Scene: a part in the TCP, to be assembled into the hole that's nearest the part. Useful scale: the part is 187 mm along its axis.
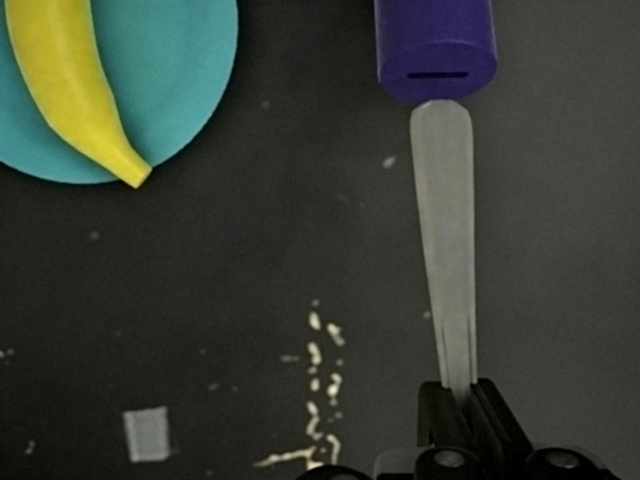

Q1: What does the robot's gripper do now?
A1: Move the part 0.0006 m to the far side. Then push it straight in.
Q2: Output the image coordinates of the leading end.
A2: [439, 101]
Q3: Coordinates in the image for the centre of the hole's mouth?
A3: [437, 75]
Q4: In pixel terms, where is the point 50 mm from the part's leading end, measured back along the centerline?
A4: [451, 286]
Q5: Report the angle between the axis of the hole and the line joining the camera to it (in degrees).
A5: 60°
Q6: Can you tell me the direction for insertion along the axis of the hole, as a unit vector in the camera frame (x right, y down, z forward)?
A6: [-0.02, -0.95, 0.31]
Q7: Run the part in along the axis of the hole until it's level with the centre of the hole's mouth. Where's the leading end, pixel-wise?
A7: [437, 74]
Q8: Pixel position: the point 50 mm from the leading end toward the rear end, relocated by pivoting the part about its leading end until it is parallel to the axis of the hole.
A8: [454, 286]
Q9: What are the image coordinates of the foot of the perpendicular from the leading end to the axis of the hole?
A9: [439, 102]
